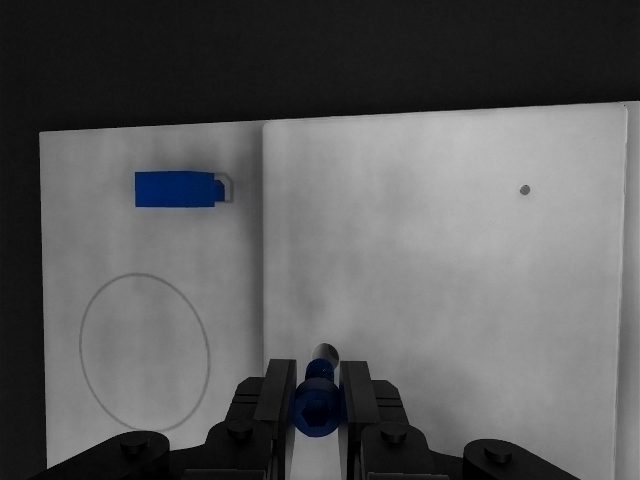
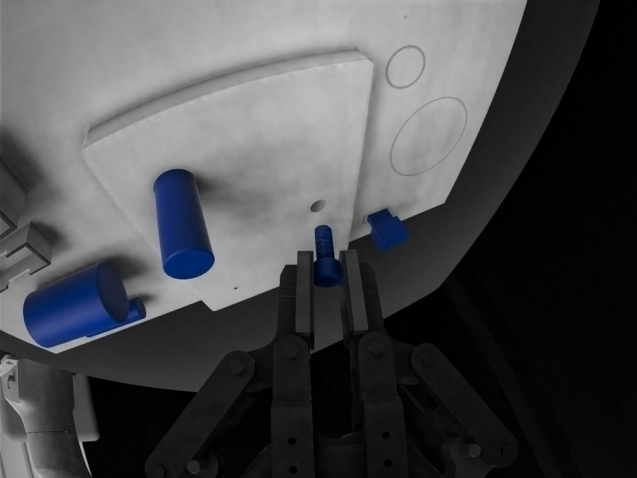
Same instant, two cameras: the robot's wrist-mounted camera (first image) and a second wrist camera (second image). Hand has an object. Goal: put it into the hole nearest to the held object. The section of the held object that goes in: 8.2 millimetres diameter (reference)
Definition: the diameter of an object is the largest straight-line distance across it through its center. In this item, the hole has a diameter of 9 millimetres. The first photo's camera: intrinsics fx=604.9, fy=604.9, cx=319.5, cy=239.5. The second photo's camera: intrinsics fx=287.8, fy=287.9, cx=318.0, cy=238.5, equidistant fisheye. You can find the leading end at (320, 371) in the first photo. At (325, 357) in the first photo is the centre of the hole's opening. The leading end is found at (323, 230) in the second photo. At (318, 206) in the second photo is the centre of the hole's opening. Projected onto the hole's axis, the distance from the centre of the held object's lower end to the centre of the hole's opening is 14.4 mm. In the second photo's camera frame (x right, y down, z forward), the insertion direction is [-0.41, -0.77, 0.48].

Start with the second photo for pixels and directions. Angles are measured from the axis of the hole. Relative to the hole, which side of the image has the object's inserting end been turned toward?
Right
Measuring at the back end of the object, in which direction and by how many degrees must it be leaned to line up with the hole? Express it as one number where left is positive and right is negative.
-18°
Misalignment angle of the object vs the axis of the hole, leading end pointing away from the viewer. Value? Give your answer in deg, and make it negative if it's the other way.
12
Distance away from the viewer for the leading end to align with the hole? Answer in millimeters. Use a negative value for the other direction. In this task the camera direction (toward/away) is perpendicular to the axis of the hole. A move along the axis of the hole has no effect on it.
1.5
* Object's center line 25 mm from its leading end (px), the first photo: (317, 408)
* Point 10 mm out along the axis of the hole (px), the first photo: (312, 365)
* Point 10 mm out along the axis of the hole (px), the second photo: (327, 220)
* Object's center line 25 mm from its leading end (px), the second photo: (327, 275)
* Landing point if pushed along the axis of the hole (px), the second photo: (311, 208)
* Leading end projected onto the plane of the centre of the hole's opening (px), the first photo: (337, 359)
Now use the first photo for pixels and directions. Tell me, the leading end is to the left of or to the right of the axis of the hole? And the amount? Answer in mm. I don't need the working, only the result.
Right, 4.3 mm
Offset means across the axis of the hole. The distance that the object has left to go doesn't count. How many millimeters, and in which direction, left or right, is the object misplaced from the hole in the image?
4.3 mm, right
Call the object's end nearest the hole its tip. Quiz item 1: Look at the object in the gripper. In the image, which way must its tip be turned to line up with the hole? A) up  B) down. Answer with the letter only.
B
